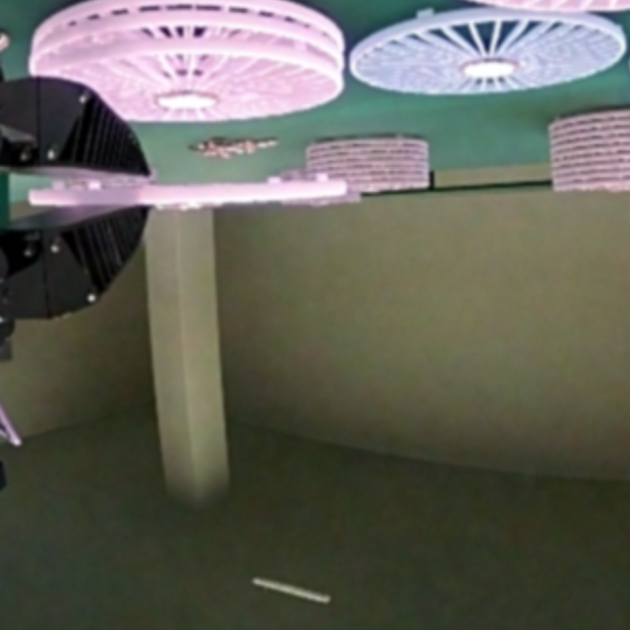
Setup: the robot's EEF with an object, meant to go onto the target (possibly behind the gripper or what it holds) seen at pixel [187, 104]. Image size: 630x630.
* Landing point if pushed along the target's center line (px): (186, 104)
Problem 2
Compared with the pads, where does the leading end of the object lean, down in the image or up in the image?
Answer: Up
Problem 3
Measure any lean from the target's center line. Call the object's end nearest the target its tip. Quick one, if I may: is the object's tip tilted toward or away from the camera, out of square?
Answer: Toward
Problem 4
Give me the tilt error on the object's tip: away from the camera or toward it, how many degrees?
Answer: Toward the camera, 3°
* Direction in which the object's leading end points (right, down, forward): [-0.03, -1.00, 0.00]
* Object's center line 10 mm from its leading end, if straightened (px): (187, 201)
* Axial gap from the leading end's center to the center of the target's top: 34.0 mm
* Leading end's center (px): (187, 178)
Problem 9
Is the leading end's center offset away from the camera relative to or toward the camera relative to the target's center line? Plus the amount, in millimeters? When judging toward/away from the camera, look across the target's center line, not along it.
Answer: Can't tell exactly from this view: probably between 9.0 mm toward and 11.0 mm away. A closer look or another angle would help.
